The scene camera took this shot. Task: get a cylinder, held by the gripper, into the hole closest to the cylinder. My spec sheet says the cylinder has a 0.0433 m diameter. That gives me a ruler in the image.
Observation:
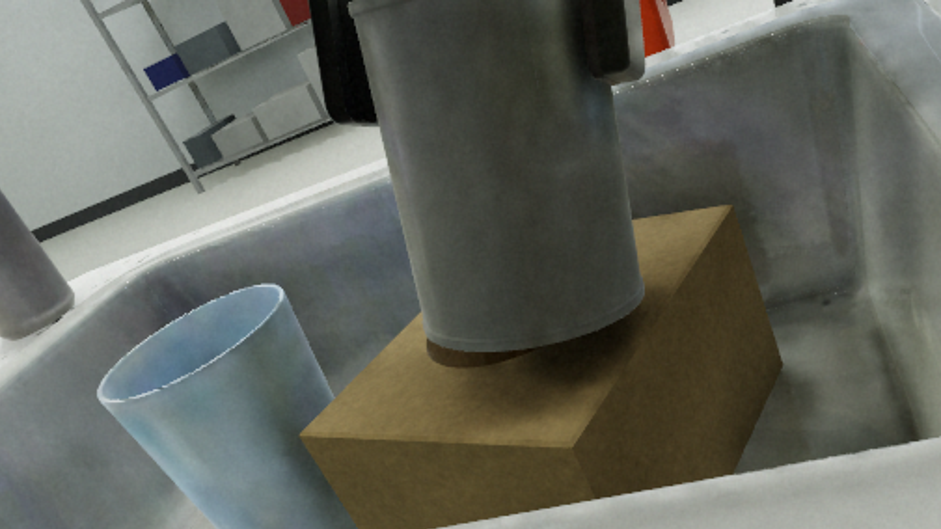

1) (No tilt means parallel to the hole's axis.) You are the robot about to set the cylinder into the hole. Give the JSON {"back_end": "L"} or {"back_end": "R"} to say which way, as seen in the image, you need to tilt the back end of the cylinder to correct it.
{"back_end": "L"}
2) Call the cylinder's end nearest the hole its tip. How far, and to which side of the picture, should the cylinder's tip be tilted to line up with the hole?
13° to the right
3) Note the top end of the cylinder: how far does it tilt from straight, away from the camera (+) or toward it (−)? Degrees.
5°
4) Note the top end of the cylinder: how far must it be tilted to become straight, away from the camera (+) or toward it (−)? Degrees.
-5°
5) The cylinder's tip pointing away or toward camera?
toward
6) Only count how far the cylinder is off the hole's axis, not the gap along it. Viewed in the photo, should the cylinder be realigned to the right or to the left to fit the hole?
Left
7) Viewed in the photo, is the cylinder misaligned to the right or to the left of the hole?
Right
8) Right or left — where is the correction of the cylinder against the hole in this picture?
Left
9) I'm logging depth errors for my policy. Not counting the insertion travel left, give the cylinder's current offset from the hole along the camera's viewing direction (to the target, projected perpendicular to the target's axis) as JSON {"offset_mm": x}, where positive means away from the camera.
{"offset_mm": -24}
